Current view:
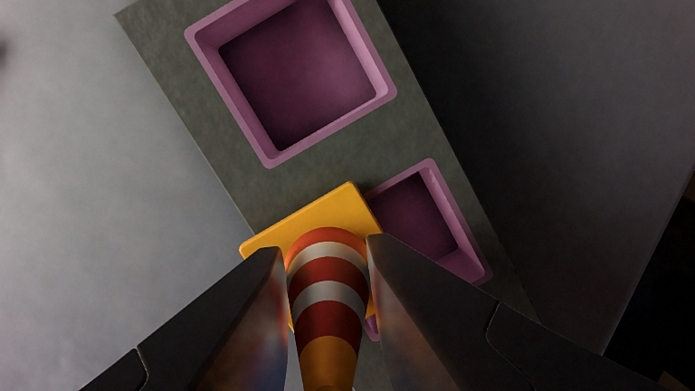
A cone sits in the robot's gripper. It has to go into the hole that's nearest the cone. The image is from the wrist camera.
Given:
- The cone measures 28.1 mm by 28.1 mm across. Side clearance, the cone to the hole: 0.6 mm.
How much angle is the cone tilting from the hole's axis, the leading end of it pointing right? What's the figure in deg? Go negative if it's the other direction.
+1.0
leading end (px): x=328, y=265
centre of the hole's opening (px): x=401, y=253
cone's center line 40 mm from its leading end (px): x=328, y=377
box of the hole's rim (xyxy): [311, 164, 486, 335]
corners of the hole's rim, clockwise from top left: x=311, y=231, x=428, y=164, x=486, y=274, x=375, y=335
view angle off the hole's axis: 21.3 degrees
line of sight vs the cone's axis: 20.4 degrees
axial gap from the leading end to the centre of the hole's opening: 2 mm
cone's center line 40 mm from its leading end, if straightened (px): x=333, y=376
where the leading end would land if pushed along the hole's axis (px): x=328, y=262
